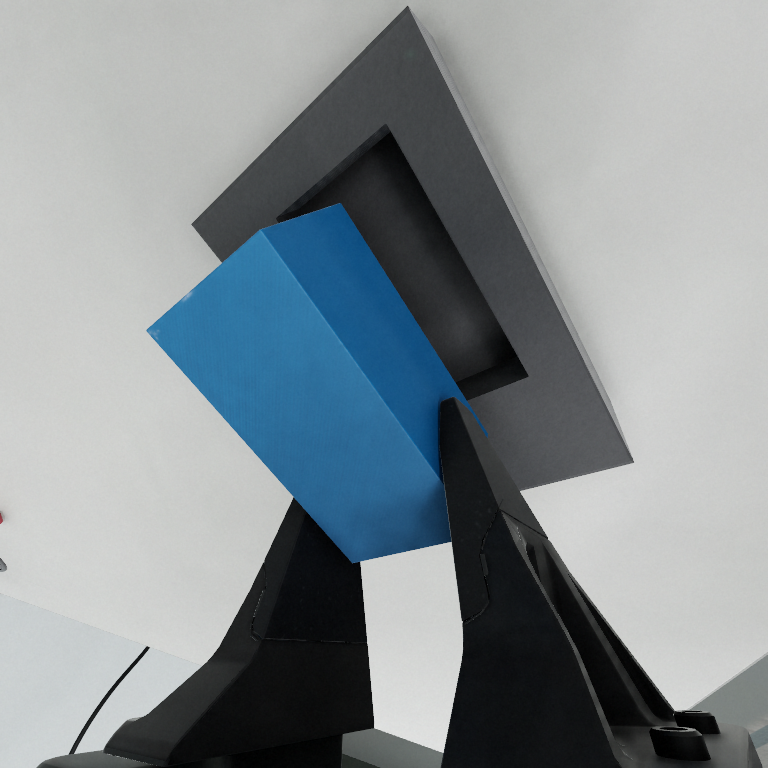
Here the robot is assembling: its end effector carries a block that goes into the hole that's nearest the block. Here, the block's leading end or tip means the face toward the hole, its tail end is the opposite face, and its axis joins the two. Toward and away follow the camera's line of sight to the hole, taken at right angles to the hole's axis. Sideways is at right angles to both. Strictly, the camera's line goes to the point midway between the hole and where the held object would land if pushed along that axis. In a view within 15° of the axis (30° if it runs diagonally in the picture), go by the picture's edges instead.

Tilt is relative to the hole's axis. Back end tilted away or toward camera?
toward

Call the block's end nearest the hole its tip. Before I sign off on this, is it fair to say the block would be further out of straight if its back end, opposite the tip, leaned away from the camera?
No

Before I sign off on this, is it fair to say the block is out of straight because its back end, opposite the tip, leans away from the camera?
No

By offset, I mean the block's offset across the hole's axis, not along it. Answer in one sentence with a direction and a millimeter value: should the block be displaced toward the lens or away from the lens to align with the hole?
It should be displaced 18.3 mm toward the lens.

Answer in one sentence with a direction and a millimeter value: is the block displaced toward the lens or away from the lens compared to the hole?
It is displaced 18.3 mm away from the lens.

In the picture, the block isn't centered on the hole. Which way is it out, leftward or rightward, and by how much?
Leftward, 0.9 mm

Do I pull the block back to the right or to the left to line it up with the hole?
right

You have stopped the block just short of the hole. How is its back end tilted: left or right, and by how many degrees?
Left, 2°

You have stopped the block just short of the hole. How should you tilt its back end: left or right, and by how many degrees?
Right, 2°

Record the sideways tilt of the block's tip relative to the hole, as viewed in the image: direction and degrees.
Right, 2°
